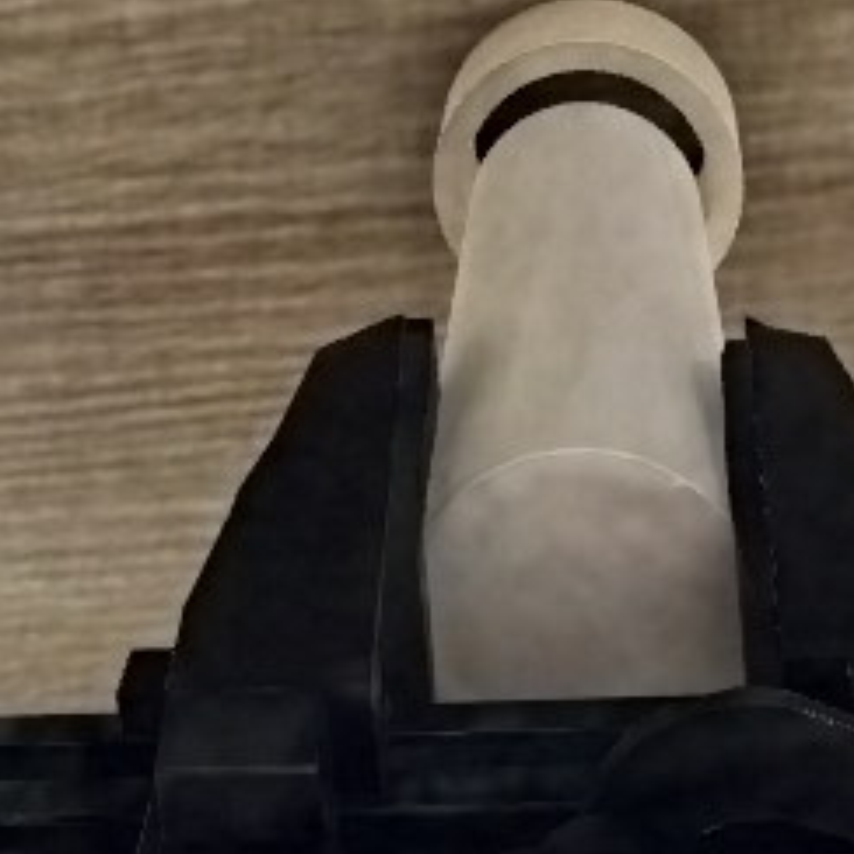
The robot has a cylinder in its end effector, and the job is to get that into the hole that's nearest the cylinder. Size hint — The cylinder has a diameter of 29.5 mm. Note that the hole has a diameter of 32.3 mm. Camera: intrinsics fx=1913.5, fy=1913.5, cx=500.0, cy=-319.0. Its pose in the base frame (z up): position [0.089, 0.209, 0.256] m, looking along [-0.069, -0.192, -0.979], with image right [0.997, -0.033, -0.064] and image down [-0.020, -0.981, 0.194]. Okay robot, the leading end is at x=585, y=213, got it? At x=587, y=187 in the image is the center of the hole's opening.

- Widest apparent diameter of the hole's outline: 246 px
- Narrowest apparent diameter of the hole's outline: 227 px
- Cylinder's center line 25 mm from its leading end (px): x=584, y=291
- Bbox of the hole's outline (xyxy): [467, 72, 708, 300]
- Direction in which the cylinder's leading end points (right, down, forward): [0.05, -0.08, 1.00]
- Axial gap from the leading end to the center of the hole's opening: 7.9 mm
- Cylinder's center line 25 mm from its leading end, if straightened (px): x=580, y=315
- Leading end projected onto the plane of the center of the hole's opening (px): x=586, y=185
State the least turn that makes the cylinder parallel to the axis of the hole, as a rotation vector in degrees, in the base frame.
[6, -1, 0]
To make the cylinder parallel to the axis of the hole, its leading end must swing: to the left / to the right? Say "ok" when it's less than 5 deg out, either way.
ok
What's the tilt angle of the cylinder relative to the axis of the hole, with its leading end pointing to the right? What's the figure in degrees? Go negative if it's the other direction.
-1
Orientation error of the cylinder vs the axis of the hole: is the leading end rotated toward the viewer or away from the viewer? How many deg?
7 deg away
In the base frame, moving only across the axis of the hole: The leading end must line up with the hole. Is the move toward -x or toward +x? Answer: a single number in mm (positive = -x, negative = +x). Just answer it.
-0.1
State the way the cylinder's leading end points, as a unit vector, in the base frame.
[-0.02, -0.11, -0.99]
